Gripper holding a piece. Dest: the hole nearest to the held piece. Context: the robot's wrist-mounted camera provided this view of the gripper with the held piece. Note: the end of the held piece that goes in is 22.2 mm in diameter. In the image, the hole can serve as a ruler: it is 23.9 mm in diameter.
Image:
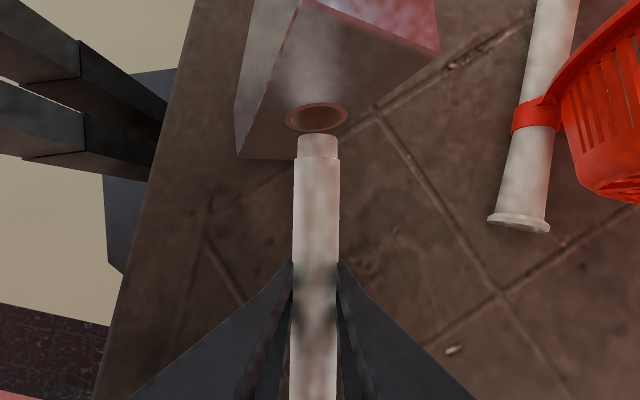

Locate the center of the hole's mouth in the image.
(316, 119)

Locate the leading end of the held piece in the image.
(317, 138)

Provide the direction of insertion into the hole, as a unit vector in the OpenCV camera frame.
[-0.10, -0.99, 0.06]

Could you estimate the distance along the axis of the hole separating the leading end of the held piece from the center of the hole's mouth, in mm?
8.1

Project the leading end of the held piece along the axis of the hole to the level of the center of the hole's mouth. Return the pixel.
(316, 121)

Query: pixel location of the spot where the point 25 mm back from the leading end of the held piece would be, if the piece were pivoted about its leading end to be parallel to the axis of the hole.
(323, 189)

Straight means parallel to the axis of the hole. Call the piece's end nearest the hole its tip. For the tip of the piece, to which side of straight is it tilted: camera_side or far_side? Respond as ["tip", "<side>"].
["tip", "camera_side"]

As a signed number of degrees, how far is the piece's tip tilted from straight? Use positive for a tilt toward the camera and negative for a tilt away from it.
+6.5°

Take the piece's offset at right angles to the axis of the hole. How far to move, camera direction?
2.9 mm toward the camera.

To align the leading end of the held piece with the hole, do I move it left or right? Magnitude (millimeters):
0.3 mm right

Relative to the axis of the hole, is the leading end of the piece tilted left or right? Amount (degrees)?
7.2° right

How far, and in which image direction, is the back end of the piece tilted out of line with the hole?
7.2° to the left

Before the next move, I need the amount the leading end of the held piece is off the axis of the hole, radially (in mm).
2.9
